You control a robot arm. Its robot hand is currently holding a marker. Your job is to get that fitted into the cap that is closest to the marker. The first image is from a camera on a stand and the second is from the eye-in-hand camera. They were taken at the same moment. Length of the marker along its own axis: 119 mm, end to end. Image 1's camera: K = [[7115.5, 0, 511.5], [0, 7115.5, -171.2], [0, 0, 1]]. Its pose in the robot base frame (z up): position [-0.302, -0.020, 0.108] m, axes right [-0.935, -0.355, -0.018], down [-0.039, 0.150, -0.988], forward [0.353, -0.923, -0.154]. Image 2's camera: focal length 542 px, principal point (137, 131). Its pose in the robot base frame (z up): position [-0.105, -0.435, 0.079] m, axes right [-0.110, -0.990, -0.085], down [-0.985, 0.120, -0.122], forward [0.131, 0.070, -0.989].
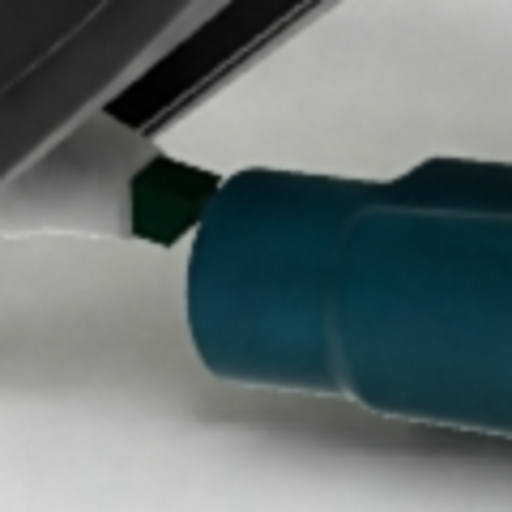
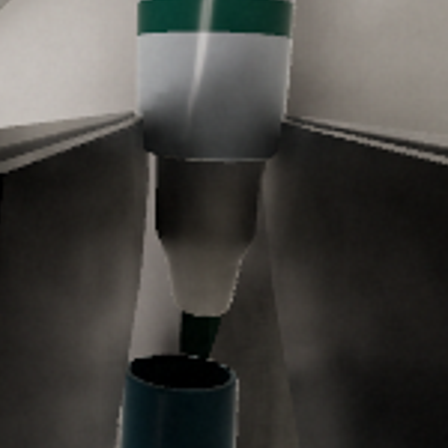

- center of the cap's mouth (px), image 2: (179, 370)
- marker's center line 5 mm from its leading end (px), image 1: (146, 186)

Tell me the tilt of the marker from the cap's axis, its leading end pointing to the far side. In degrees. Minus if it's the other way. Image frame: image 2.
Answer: +11.5

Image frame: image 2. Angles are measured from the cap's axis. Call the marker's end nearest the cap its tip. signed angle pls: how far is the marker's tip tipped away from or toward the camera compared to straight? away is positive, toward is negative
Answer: +11.5°
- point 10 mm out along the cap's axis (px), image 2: (183, 287)
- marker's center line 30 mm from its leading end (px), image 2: (208, 91)

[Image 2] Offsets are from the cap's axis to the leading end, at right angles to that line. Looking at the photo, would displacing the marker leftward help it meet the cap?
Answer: Yes

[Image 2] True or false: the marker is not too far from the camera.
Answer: True

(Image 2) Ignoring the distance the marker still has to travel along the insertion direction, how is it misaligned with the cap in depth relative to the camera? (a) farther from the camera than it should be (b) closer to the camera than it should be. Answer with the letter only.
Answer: b
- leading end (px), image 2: (197, 350)
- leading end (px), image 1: (210, 208)
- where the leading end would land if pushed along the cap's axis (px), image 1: (257, 213)
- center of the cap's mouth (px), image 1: (242, 275)
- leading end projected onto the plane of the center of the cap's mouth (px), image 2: (196, 382)
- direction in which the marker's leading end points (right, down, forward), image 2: [-0.03, 1.00, 0.09]
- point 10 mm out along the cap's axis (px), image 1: (111, 259)

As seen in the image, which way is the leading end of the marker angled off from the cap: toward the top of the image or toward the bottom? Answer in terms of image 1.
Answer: bottom
